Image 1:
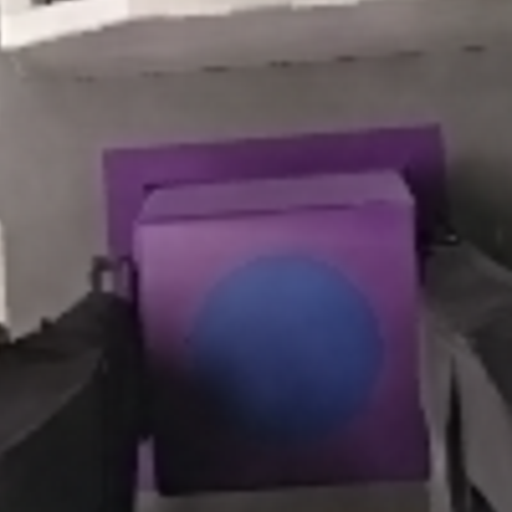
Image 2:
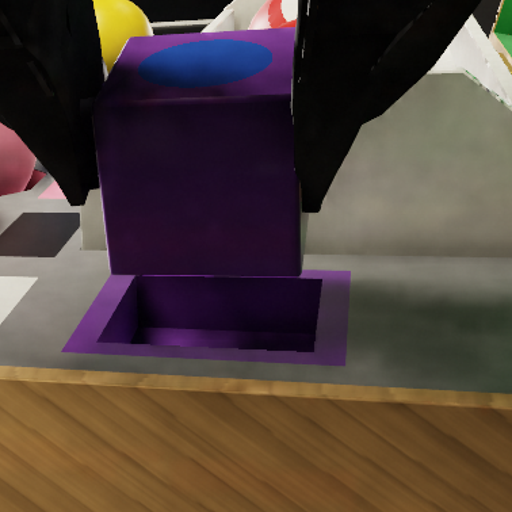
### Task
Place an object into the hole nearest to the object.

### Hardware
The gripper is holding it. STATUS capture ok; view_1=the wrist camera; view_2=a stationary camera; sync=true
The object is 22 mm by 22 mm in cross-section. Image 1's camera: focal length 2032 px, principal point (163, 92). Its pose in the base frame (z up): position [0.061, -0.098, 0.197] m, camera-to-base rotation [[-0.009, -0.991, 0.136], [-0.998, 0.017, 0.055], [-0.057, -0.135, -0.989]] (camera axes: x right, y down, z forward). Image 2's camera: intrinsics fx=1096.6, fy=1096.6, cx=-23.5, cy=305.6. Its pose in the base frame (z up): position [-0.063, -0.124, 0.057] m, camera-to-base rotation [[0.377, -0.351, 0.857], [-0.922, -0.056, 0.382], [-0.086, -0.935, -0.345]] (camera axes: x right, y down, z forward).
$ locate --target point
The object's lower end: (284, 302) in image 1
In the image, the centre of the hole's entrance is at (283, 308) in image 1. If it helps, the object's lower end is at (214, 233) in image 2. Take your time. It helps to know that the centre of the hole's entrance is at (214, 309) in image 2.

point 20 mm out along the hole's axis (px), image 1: (284, 301)
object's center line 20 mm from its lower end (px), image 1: (285, 345)
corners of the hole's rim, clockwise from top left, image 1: (140, 182), (411, 166), (430, 437), (154, 451)
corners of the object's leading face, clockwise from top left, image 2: (141, 194), (312, 192), (301, 280), (108, 277)
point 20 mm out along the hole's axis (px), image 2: (212, 153)
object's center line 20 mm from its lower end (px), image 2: (205, 79)
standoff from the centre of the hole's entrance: 10 mm
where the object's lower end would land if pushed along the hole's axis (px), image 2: (215, 308)
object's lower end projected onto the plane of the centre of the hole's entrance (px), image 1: (284, 305)

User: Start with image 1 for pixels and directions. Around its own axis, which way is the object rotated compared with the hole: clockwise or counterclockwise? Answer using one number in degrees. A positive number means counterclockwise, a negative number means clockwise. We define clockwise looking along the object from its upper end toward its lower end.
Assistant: 1

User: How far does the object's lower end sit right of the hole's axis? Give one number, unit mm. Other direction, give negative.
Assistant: 0

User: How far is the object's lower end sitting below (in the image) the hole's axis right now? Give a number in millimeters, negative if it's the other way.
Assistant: 0

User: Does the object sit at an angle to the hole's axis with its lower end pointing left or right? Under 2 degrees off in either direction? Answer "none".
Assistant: none

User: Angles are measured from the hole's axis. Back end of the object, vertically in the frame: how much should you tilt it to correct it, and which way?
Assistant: 12°, up

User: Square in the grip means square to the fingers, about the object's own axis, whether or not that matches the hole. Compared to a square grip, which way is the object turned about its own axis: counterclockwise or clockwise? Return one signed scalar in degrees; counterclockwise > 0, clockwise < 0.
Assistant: 1

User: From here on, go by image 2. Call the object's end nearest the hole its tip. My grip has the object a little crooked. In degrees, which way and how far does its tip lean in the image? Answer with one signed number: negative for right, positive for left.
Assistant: -2°
